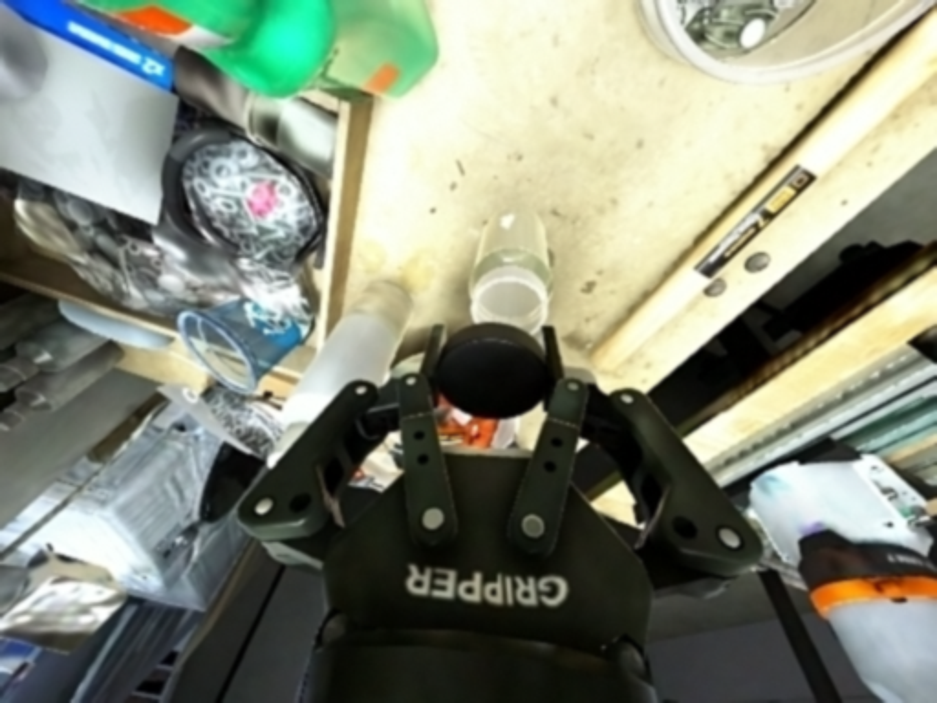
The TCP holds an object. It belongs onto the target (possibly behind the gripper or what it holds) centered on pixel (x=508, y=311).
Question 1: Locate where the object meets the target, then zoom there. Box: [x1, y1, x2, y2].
[360, 250, 590, 480]
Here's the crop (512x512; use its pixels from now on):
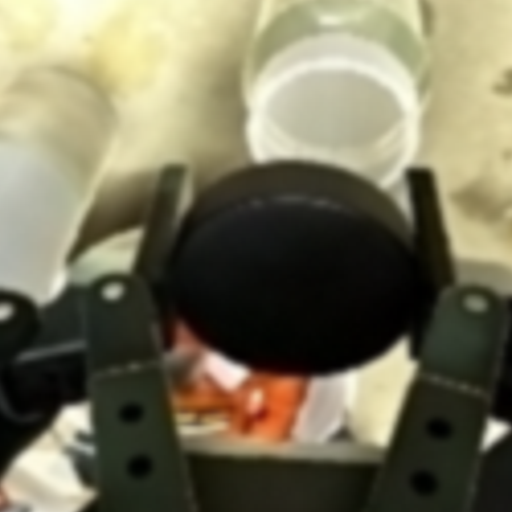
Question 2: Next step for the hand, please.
Shift the object 5.7 mm right and 7.3 mm toward the camera. Then guide it straight on.
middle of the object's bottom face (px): (295, 258)
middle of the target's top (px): (331, 135)
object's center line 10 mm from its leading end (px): (292, 292)
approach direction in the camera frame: [0.12, -0.64, 0.76]
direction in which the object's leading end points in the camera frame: [0.11, -0.63, 0.77]
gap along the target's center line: 36.2 mm
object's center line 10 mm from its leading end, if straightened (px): (292, 292)
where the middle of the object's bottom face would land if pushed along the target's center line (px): (305, 159)
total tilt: 1°
